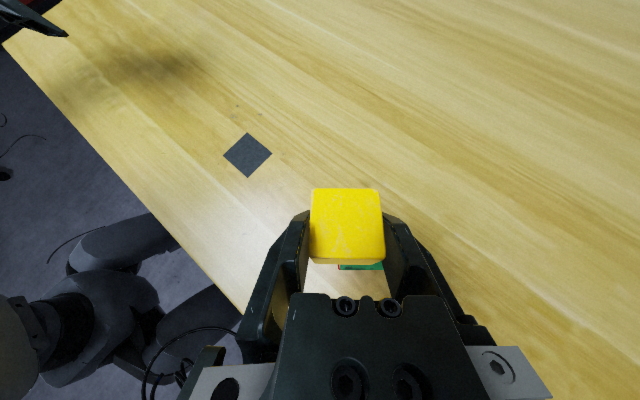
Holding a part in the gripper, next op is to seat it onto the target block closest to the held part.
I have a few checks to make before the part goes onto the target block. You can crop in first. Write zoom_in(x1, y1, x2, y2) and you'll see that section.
zoom_in(260, 160, 430, 330)
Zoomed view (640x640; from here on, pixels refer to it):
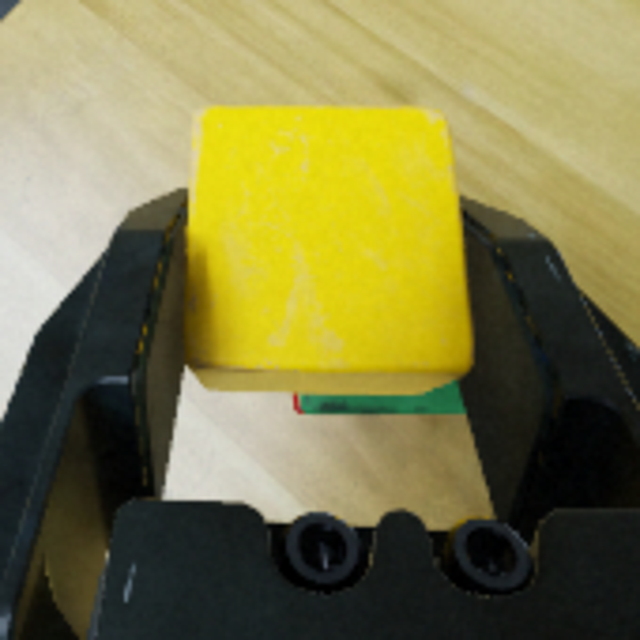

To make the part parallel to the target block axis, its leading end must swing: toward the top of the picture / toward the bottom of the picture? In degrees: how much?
7.5° up

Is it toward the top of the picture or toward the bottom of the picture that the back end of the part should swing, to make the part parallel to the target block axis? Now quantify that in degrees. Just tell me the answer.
7.5° down

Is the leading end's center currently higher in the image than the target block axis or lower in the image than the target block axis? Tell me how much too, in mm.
4.9 mm higher

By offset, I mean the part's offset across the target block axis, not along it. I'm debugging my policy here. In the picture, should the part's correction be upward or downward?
Downward

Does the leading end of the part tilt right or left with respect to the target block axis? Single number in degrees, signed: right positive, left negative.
-1.8

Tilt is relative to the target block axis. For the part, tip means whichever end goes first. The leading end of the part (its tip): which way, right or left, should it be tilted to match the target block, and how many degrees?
Right, 1.8°

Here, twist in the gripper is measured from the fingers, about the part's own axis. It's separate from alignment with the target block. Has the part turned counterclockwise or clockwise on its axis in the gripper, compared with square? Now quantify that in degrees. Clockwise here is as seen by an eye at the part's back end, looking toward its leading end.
1.2° counterclockwise
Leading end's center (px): (307, 286)
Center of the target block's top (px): (391, 315)
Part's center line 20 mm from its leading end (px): (314, 261)
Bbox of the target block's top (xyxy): [293, 220, 498, 416]
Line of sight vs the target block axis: 8.5°
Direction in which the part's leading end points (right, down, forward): [0.04, 0.39, 0.92]

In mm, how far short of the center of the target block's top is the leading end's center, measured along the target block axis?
Hard to tell when looking along the axis: probably 5 to 22 mm. A look from the side would settle it.
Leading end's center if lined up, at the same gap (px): (403, 311)
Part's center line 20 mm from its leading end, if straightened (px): (311, 277)
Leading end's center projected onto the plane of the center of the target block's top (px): (305, 292)
